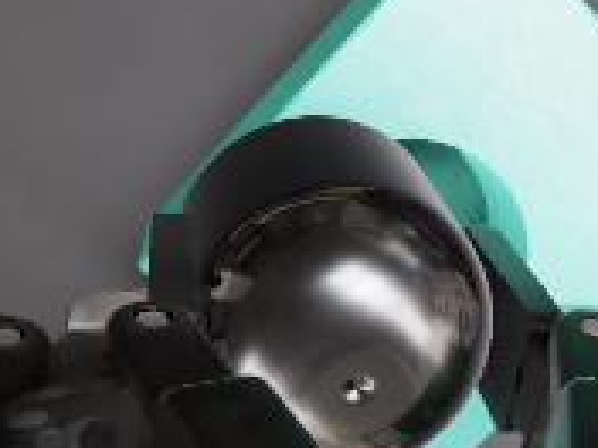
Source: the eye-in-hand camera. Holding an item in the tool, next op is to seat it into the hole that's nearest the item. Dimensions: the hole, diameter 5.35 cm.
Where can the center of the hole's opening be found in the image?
[407, 266]
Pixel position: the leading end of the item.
[309, 243]
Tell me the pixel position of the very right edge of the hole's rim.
[527, 267]
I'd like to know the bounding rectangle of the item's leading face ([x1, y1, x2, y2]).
[177, 115, 438, 356]
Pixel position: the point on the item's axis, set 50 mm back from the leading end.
[354, 380]
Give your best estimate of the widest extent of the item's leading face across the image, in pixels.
264 px
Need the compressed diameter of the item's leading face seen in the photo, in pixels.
238 px
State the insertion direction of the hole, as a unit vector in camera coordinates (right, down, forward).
[0.08, -0.21, 0.98]
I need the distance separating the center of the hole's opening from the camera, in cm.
19.9 cm
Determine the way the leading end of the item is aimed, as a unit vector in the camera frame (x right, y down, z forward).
[0.03, -0.38, 0.93]
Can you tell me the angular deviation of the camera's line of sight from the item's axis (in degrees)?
26 degrees
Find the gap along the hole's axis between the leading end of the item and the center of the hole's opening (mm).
5.9 mm
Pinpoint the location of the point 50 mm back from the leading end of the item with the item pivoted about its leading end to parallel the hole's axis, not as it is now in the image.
[344, 326]
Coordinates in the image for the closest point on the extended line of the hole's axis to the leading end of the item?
[413, 274]
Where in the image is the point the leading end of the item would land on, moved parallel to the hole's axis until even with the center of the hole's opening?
[306, 235]
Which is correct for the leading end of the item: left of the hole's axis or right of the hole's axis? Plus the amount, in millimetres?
left, 21.6 mm
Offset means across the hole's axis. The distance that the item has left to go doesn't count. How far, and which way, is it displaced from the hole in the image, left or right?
21.6 mm left
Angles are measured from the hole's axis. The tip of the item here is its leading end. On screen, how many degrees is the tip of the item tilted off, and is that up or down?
10°, up
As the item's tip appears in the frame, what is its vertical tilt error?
Tip tilted up
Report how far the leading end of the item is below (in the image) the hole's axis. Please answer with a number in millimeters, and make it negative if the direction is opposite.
-6.3
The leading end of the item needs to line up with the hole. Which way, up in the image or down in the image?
down
